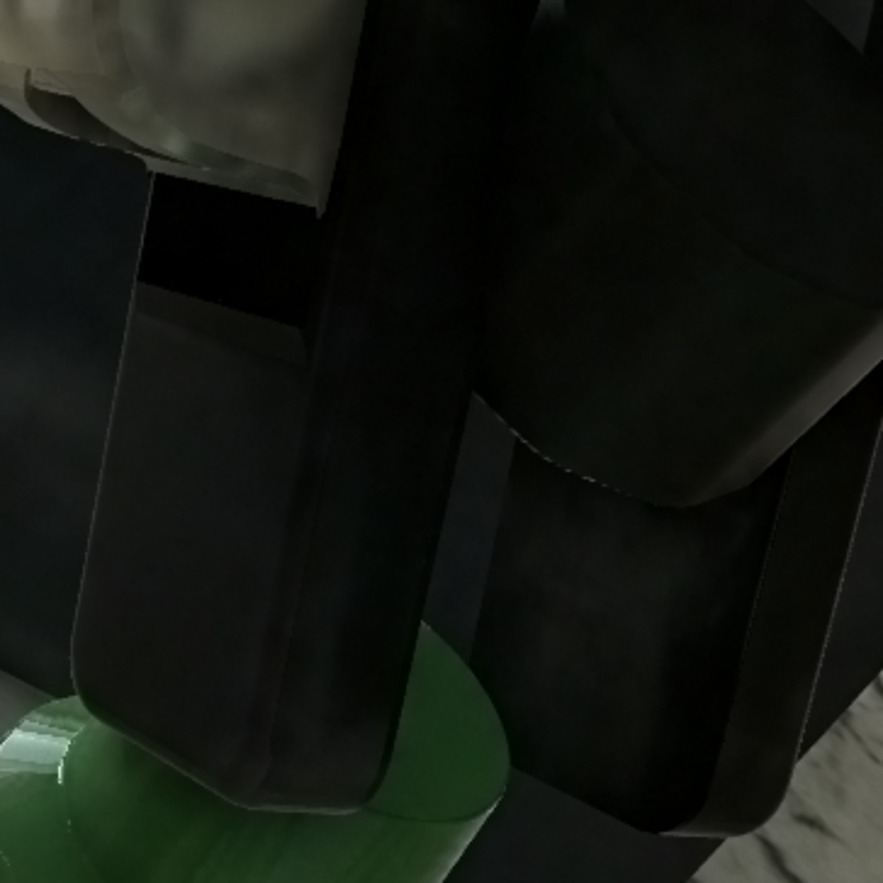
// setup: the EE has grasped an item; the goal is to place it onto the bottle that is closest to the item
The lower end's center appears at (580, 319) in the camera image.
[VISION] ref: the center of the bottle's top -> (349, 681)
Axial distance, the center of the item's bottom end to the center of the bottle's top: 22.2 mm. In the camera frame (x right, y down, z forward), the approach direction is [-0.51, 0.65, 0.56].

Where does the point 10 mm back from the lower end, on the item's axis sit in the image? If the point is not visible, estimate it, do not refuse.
(706, 179)
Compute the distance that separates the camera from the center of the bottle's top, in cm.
13.0 cm
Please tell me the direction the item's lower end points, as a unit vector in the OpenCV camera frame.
[-0.54, 0.47, 0.70]
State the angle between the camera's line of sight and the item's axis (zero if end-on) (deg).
57°
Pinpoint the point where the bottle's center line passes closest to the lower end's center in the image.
(579, 351)
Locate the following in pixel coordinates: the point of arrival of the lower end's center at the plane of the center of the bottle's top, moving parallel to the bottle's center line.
(354, 645)
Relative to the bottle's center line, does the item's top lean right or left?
Right
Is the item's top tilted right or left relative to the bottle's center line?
Right
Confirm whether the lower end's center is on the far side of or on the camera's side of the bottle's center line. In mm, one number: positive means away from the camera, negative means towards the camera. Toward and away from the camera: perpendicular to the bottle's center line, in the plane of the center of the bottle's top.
3
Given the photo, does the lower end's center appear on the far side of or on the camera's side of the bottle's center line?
Far side
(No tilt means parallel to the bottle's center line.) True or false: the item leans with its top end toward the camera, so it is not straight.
True
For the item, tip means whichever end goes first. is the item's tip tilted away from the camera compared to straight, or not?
yes
